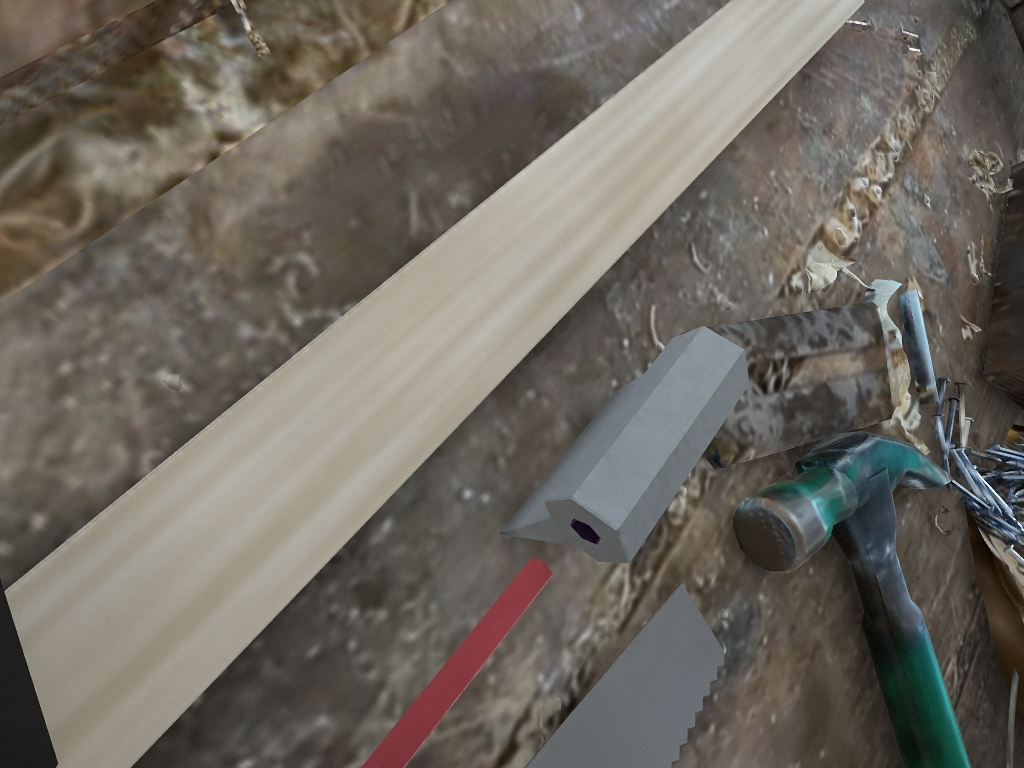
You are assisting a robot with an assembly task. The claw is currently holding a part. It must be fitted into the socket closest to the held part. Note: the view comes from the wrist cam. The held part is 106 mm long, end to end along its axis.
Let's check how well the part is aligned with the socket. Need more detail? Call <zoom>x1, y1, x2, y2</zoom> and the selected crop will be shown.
<zoom>440, 430, 660, 650</zoom>
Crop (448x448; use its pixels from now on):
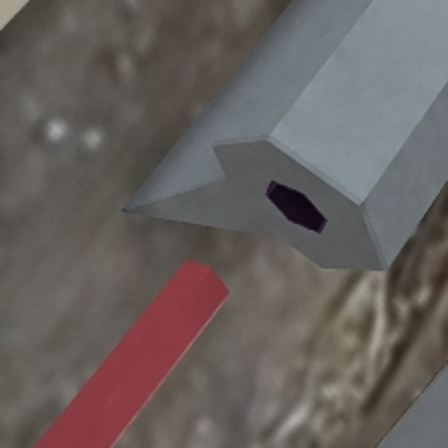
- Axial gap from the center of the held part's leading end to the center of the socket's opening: 11 mm
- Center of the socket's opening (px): (295, 207)
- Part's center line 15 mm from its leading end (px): (113, 397)
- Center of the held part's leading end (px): (205, 281)
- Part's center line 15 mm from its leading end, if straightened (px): (112, 405)
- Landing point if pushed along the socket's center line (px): (269, 195)
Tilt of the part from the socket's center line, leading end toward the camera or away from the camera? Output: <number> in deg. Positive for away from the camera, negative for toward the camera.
8
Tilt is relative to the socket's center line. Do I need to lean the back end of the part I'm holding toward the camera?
No.
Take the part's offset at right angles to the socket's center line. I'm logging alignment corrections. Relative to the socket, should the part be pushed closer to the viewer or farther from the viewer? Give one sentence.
It should be pushed closer to the viewer.
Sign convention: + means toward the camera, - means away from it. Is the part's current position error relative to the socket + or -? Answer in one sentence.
The error is -.
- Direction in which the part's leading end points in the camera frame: [0.59, -0.55, 0.59]
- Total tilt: 8 degrees
